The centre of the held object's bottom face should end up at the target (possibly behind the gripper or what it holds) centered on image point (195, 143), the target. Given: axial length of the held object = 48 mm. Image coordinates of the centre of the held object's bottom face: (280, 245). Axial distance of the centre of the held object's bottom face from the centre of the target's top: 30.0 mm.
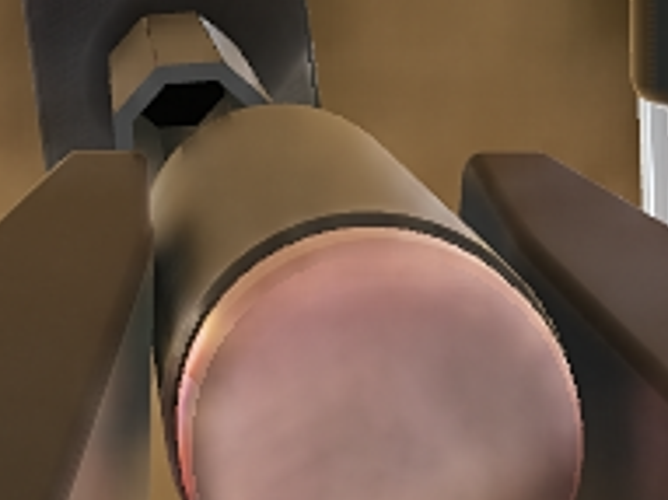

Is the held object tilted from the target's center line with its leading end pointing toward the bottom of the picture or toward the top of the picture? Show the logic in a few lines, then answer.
Leading end at (280, 245)
30 mm back along its center line: (335, 351)
If it were straight, that would be at (341, 381)
The difference has a component of 30.4 px toward the top of the picture
At about 21.77 px/mm, that's 30.4 / 21.77 = 1.4 mm
Its back end leans asin(1.4 / 30) = 3° that way, so its leading end points toward the bottom of the picture
Answer: Down

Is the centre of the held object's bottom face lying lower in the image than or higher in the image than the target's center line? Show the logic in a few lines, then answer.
Leading end at (280, 245), target at (195, 143)
Gap along the axis ≈ 30.0 mm
Pushed straight on, it lands at (244, 162)
Its miss has a component of 18.9 px toward the bottom of the picture
Scale that way ≈ 13.3 px/mm
Offset = 18.9 / 13.3 = 1.4 mm
Answer: Lower

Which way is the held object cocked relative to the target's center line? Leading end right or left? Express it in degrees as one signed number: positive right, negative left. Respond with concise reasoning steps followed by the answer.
Leading end at (280, 245)
30 mm back along its center line: (335, 351)
If it were straight, that would be at (341, 381)
The difference has a component of 6.0 px left
At about 21.89 px/mm, that's 6.0 / 21.89 = 0.3 mm
Its back end leans asin(0.3 / 30) = 1° that way, so its leading end points right
Answer: 1

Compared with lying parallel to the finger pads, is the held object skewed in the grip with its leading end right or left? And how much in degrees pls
0°

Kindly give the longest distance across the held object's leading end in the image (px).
285

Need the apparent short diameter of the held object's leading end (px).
281

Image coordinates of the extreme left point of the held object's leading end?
(139, 245)

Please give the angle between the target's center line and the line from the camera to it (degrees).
9

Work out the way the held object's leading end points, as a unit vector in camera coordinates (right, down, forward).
[0.00, 0.02, 1.00]

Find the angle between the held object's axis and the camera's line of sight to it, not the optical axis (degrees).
10

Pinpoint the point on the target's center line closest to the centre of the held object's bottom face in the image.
(220, 222)

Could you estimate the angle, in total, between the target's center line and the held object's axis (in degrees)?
3
